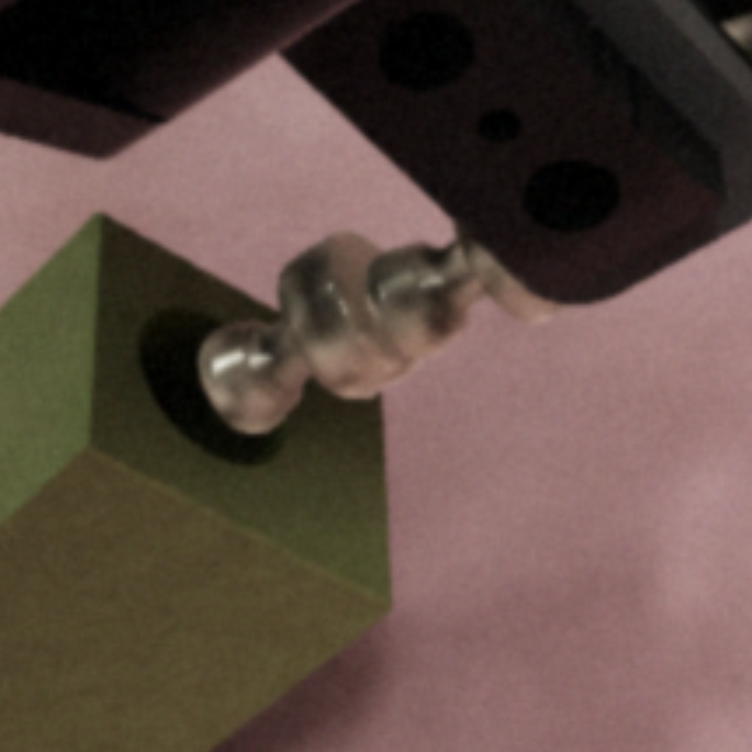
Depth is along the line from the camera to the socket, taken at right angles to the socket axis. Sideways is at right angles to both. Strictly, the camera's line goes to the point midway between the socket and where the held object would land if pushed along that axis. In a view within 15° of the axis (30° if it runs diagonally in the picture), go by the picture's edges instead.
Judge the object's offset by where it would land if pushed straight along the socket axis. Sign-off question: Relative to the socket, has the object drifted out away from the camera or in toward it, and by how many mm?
In toward the camera, 2 mm
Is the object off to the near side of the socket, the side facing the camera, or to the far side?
near
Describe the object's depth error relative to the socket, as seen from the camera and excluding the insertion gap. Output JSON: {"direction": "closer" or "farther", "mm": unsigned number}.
{"direction": "closer", "mm": 2}
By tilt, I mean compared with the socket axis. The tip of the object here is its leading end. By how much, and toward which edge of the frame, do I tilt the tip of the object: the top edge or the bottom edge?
10.0° toward the bottom edge
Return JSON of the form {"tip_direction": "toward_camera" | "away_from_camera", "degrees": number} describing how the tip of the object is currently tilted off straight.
{"tip_direction": "toward_camera", "degrees": 6.2}
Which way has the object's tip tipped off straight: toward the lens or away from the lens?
Toward the lens, by 6.2°.
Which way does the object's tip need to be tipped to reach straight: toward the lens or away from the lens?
Away from the lens, by 6.2°.
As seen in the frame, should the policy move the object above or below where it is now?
Above
